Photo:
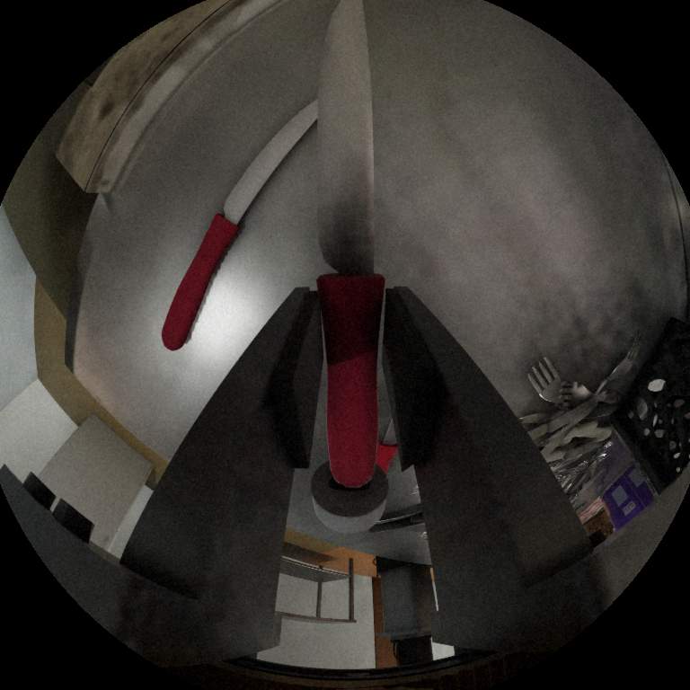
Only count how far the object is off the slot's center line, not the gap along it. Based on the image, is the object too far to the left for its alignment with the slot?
No
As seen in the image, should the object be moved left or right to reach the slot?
Left
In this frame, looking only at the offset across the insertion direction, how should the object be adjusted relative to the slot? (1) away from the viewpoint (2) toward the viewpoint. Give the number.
1
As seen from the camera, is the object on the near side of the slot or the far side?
near
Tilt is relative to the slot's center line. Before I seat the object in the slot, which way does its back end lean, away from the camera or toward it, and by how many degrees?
Toward the camera, by 4 degrees.
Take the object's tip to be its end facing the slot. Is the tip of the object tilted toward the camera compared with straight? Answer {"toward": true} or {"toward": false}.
{"toward": false}
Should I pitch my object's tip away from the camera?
No.
